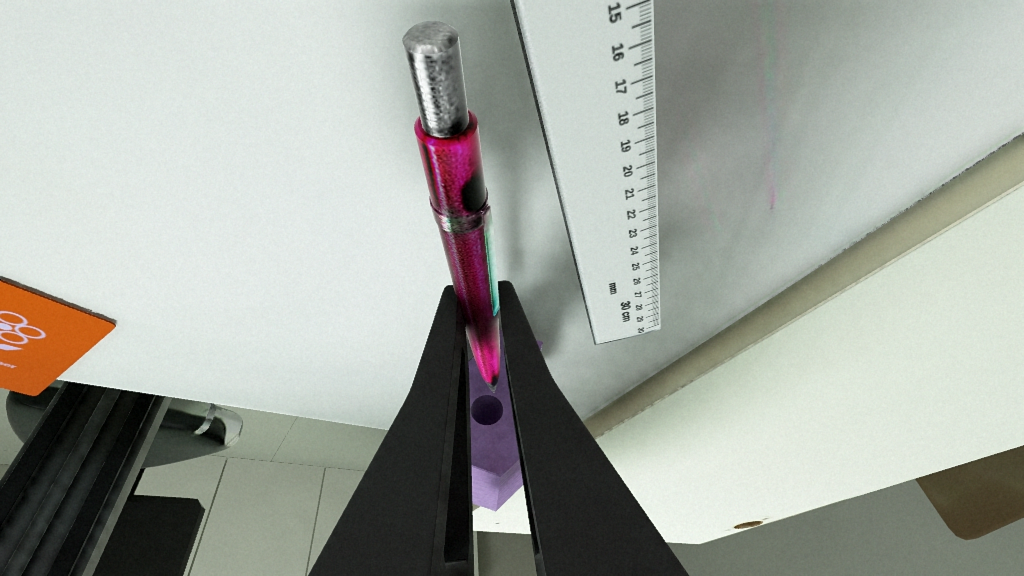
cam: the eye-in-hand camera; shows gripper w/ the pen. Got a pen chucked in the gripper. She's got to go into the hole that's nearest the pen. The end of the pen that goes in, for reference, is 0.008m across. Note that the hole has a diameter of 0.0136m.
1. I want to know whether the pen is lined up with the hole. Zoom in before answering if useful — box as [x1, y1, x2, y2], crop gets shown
[440, 320, 570, 450]
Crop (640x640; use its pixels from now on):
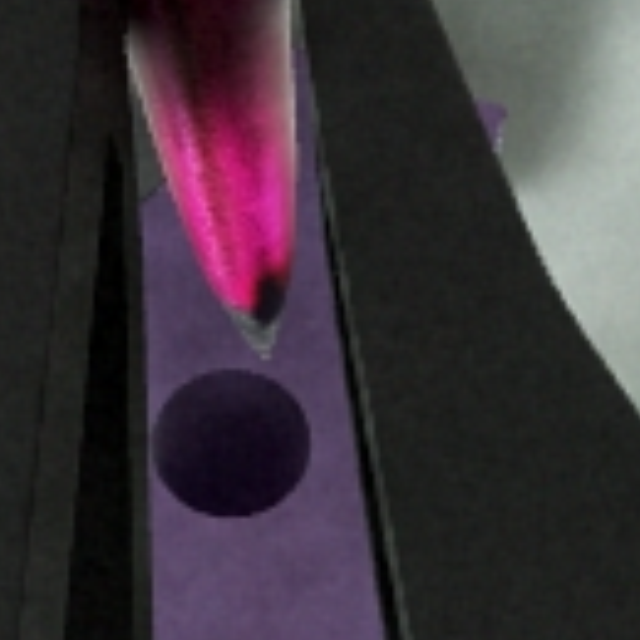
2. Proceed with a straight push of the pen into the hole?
Not yet. Swing the pen's back end 4.4° to the right and 11.6° further from the camera, pivoting on its leading end. Shift the pen 2.4 mm to the left and 4.7 mm nearer to the camera. Then guide it straight in.
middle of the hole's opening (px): [231, 442]
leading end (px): [265, 352]
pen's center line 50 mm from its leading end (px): [223, 119]
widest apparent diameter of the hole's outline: 160 px
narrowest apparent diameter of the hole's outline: 148 px
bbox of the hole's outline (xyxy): [151, 369, 310, 518]
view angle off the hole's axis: 26.0°
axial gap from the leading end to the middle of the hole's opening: 7.1 mm
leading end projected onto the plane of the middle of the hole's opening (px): [262, 392]
